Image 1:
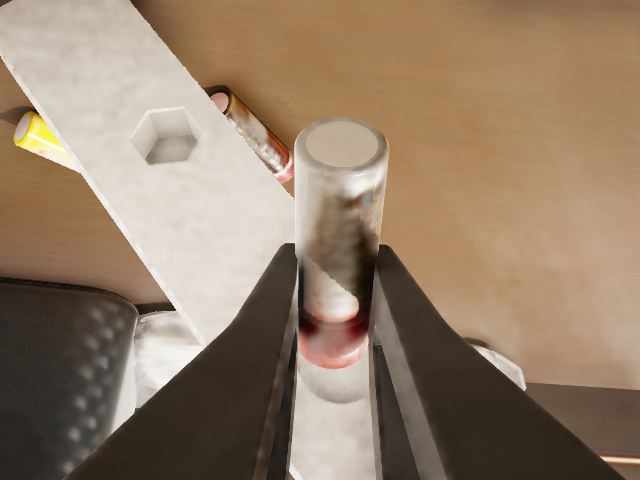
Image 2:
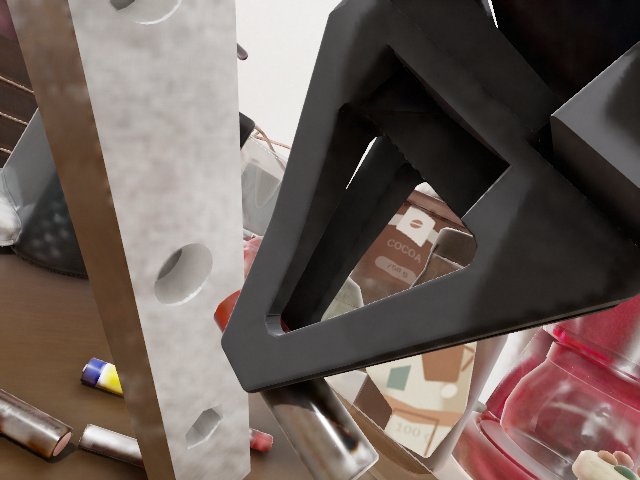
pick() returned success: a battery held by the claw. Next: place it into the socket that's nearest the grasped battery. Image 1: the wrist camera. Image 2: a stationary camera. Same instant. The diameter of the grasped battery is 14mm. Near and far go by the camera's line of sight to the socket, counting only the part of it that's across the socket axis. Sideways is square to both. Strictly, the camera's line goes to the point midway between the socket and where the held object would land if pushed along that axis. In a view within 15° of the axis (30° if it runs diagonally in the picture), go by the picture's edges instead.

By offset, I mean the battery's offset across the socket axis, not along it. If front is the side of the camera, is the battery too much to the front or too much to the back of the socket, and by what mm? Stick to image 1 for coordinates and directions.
Too much to the front, 1.6 mm.

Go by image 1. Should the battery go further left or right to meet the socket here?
right

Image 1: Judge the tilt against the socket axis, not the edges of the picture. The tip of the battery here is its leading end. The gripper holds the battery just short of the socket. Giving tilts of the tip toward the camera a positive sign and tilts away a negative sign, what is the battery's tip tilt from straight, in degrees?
+19.0°

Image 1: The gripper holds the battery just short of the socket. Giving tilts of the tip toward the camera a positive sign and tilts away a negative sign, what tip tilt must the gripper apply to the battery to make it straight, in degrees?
-19.0°

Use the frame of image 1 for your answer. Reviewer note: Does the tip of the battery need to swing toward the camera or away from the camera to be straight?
The tip needs to swing 19.0° away from the camera.
